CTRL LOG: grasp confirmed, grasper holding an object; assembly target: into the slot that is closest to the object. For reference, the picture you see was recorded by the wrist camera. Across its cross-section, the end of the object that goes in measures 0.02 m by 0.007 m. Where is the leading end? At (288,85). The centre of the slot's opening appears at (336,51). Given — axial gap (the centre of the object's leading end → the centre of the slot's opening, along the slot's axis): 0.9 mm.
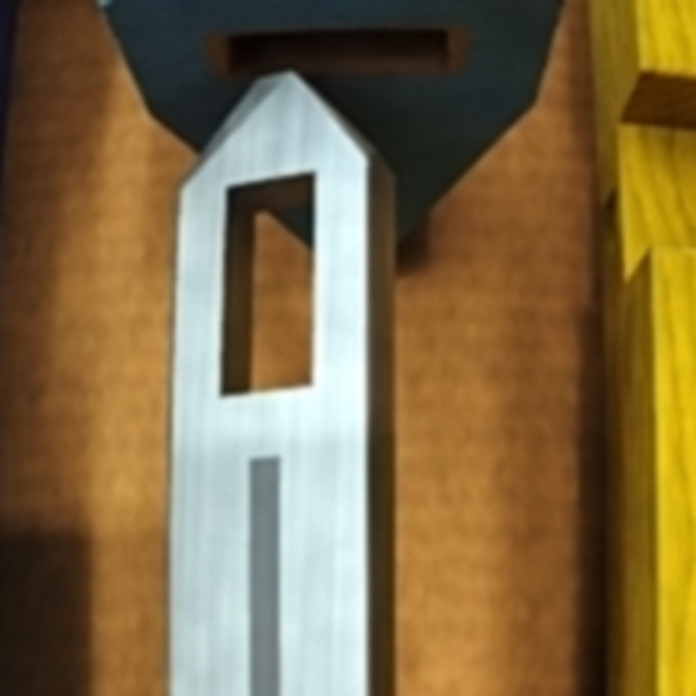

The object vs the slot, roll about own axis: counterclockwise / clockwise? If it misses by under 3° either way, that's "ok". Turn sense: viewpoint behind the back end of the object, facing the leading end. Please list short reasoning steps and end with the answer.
Across its leading end, its midline runs from (258,91) to (317,80)
Matched to the slot, that would run from (256,87) to (319,84)
So it's rolled about 17° counterclockwise
Final answer: counterclockwise
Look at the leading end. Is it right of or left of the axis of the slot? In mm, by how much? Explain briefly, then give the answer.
Leading end at (288,85), slot at (336,51)
Gap along the axis ≈ 0.9 mm
Pushed straight in, it lands at (288,77)
Its miss has a component of 47.9 px left
Scale that way ≈ 10.49 px/mm
Offset = 47.9 / 10.49 = 4.6 mm
Final answer: left, 4.6 mm
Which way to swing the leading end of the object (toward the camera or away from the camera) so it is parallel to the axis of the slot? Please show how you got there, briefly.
If it were straight, the object would be seen about 60° from end-on
It's seen about 59° from end-on
Its back end leans 60 - 59 = 1° toward the camera, so its leading end points away from the camera
Final answer: toward
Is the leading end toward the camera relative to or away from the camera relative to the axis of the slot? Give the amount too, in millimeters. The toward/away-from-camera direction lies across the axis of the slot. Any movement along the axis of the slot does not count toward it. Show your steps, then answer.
Leading end at (288,85), slot at (336,51)
Gap along the axis ≈ 0.9 mm
Pushed straight in, it lands at (288,77)
Its miss has a component of 26.1 px away from the camera
Scale that way ≈ 4.91 px/mm
Offset = 26.1 / 4.91 = 5.3 mm
Final answer: away, 5.3 mm
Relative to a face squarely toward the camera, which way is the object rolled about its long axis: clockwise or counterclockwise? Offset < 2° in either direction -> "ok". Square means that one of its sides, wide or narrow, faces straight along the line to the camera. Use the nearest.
counterclockwise
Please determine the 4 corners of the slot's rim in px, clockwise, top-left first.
(217,36), (452,29), (448,71), (229,77)
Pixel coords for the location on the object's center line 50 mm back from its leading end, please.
(279,573)
